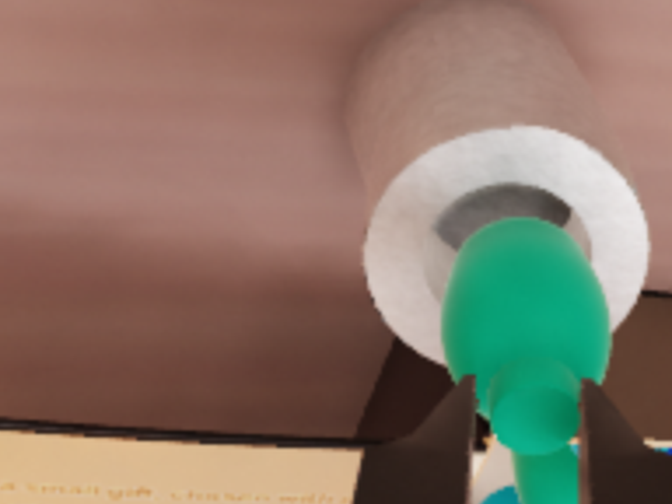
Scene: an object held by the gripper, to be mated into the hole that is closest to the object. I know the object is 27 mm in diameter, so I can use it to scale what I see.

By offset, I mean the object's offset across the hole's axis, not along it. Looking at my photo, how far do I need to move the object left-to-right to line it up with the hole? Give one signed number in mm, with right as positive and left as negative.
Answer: -1.7 mm

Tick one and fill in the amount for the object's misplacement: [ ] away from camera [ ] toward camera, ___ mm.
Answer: Away from camera, 2.9 mm

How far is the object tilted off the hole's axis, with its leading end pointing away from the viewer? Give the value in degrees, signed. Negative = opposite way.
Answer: 0
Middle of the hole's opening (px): (507, 259)
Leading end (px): (519, 273)
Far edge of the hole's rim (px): (517, 330)
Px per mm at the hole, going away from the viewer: 5.1
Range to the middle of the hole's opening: 20.2 cm
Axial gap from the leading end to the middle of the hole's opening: 0.2 mm
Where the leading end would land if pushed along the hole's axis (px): (519, 272)
